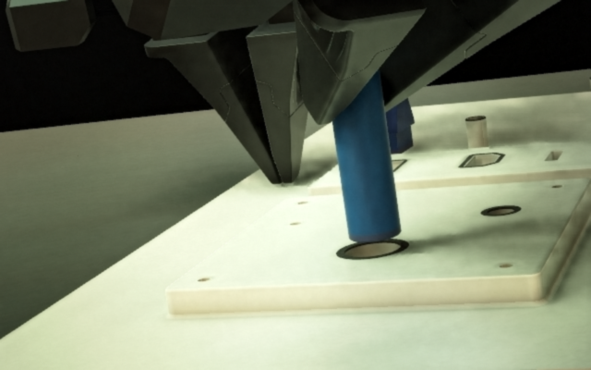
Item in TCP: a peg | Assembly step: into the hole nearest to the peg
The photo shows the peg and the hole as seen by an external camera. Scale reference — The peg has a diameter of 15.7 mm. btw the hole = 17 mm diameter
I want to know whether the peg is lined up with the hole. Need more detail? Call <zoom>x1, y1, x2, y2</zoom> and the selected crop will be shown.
<zoom>230, 80, 490, 340</zoom>
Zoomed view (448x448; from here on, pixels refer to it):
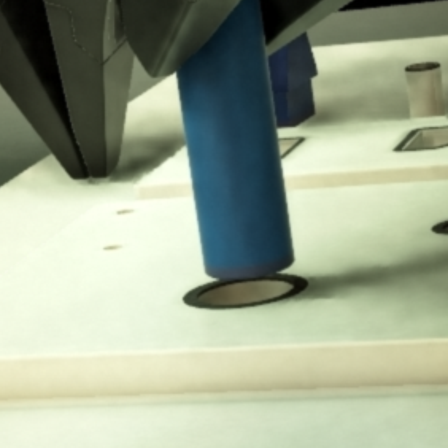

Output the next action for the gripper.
Shift the peg 1.4 mm left and 3.9 mm to the far side. Then guide it straight in.
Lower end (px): (250, 268)
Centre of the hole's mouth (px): (245, 290)
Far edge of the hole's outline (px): (243, 278)
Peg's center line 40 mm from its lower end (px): (218, 40)
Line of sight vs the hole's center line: 75°
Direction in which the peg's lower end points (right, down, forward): [0.15, 0.97, 0.19]
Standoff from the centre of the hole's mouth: 4.9 mm
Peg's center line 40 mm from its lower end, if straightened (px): (219, 40)
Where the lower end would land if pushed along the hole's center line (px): (253, 295)
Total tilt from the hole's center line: 1°
